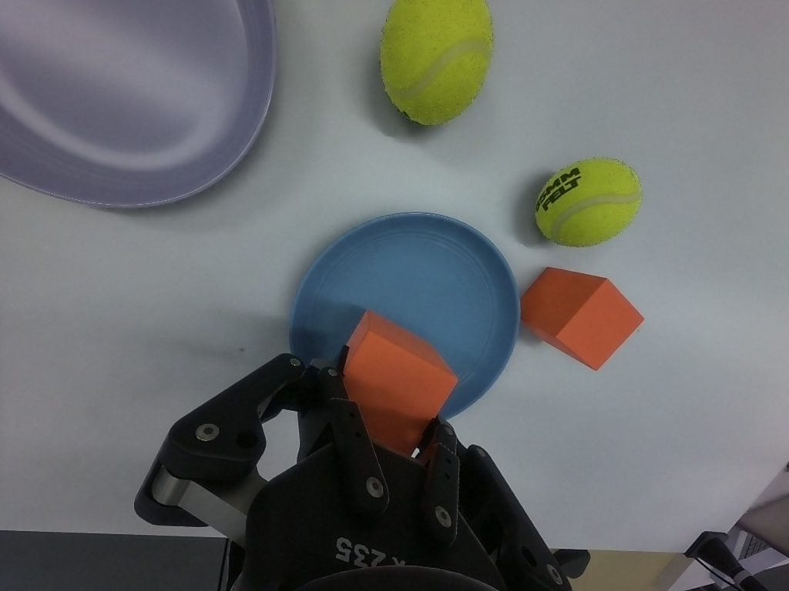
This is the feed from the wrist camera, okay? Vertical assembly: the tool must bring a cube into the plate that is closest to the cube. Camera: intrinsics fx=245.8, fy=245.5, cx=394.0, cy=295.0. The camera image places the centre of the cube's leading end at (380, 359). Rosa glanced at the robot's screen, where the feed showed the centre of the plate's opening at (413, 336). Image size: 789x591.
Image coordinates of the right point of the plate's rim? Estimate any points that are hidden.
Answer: (516, 294)
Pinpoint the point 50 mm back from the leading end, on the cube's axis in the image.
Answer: (385, 390)
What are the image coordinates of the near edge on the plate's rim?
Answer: (373, 223)
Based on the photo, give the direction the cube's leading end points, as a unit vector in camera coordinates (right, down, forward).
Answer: [-0.12, -0.12, 0.99]
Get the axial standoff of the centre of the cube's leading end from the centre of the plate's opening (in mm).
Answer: 11 mm
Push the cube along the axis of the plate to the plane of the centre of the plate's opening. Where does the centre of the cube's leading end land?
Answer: (378, 352)
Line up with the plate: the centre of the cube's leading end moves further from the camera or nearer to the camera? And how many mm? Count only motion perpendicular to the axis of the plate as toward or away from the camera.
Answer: Nearer, 2 mm
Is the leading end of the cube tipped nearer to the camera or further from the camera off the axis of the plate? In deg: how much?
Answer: Further, 10°
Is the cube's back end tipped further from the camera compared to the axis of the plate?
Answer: No
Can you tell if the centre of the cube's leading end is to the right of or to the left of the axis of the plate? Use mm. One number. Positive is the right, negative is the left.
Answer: -32
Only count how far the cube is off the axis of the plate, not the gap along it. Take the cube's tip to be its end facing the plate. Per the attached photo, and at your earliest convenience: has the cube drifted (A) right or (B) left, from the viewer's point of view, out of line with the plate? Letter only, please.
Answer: B
